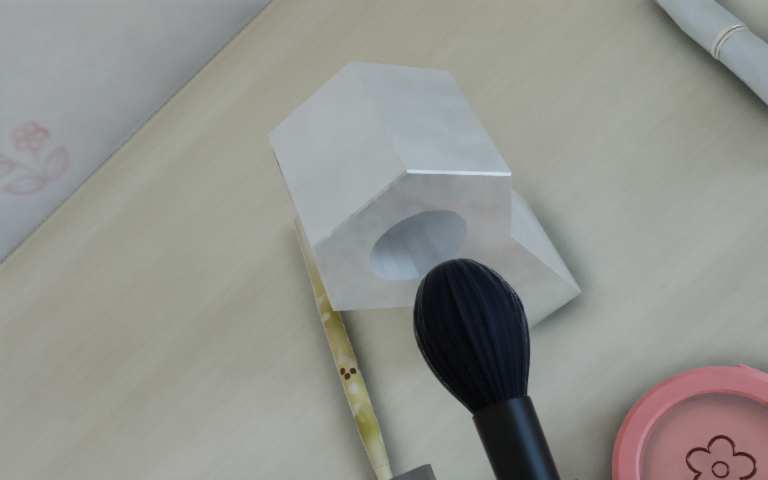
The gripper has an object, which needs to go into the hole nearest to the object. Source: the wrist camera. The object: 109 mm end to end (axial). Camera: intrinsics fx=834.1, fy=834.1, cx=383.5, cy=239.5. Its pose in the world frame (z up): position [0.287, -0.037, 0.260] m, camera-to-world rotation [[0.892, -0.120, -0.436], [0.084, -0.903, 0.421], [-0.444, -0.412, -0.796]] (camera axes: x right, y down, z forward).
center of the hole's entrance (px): (419, 246)
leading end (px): (446, 264)
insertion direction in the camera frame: [-0.34, -0.74, 0.58]
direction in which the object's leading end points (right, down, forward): [-0.31, -0.86, 0.40]
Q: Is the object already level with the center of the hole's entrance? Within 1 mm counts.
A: no
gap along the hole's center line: 12.0 mm
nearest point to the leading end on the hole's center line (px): (436, 281)
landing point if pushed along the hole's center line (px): (428, 229)
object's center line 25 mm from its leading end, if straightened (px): (487, 345)
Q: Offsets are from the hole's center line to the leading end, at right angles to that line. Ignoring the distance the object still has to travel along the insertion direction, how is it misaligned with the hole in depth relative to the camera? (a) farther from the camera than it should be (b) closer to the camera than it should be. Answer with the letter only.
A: b
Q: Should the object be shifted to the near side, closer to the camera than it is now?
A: No
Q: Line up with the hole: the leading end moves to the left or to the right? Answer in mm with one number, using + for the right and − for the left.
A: -4.1
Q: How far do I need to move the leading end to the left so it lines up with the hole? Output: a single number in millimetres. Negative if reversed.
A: 4.1
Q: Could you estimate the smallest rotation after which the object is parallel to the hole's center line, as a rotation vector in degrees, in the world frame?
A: [-9, -5, 7]
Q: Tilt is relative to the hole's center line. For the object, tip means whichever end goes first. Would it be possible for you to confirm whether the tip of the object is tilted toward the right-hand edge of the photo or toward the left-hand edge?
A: It is tilted toward the right-hand edge.
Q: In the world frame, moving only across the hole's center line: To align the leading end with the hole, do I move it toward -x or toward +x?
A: -x
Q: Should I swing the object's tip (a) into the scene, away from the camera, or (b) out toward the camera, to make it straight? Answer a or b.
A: a
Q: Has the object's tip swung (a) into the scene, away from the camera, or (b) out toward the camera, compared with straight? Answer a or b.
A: b
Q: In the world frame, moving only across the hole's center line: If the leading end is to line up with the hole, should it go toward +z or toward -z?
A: -z
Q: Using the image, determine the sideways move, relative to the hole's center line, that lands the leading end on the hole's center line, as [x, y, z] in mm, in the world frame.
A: [-4.4, -2.3, -4.4]
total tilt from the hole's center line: 12°
